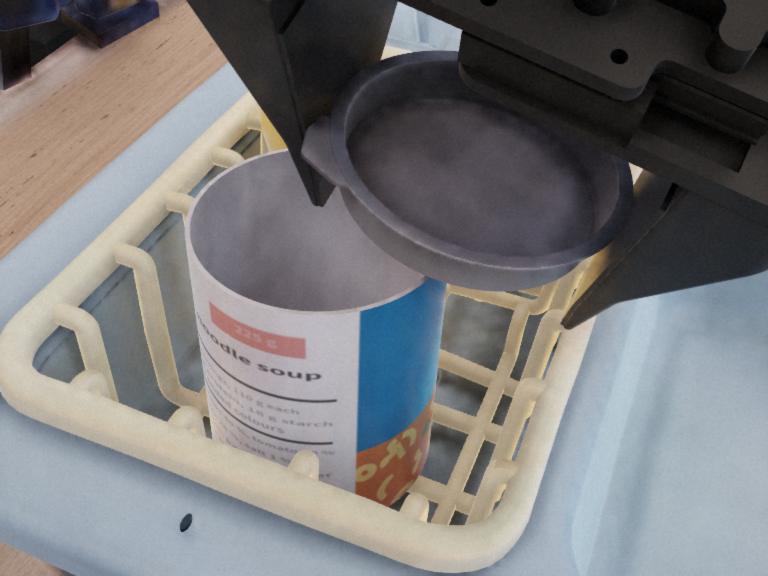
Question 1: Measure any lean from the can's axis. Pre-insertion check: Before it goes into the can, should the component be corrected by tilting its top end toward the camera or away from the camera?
Its top end should be tilted 6.6° away from the camera.
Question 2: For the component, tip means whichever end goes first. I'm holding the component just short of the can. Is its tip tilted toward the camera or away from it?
Away from the camera.
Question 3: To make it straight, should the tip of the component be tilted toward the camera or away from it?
The tip should be tilted 6.6° toward the camera.
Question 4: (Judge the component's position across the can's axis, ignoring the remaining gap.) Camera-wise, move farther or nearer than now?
Farther
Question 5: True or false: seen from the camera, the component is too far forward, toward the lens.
True
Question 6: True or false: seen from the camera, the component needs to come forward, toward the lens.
False
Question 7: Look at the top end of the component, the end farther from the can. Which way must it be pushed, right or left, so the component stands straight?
Left
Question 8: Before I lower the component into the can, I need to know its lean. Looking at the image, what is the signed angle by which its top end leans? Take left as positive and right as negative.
-9.2°
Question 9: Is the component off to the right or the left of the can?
It's off to the right.
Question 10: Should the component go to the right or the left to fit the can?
It should go to the left.
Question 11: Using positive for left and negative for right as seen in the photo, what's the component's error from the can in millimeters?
-33.2 mm
